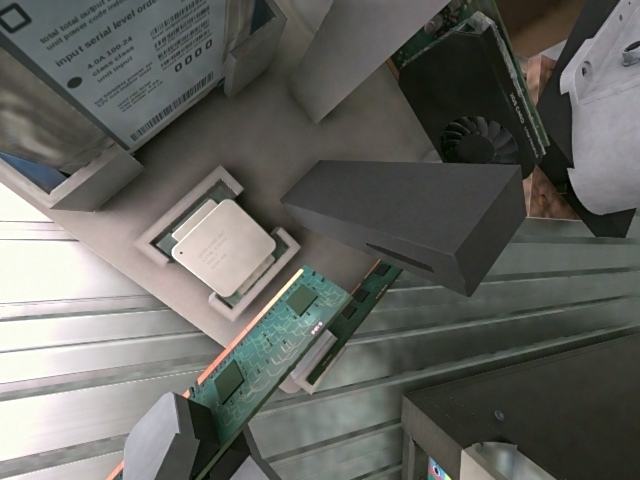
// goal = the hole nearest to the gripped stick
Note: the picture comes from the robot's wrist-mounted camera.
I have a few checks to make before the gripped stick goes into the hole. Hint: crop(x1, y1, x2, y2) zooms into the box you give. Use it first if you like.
crop(140, 100, 480, 440)
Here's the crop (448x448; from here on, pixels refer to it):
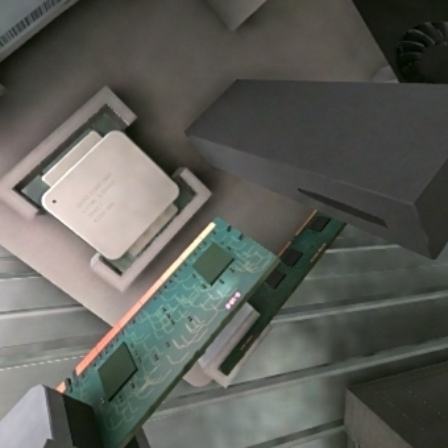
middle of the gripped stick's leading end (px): (245, 235)
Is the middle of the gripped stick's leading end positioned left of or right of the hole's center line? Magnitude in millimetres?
left, 14.3 mm
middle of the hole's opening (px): (336, 205)
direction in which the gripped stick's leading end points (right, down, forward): [0.67, -0.71, 0.22]
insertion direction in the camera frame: [0.66, -0.72, 0.22]
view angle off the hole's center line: 70°
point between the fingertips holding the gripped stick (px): (67, 423)
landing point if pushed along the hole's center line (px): (297, 174)
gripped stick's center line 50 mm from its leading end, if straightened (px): (116, 384)
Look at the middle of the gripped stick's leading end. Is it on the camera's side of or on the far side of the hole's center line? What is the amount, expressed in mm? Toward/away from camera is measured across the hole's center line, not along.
far side, 0.5 mm
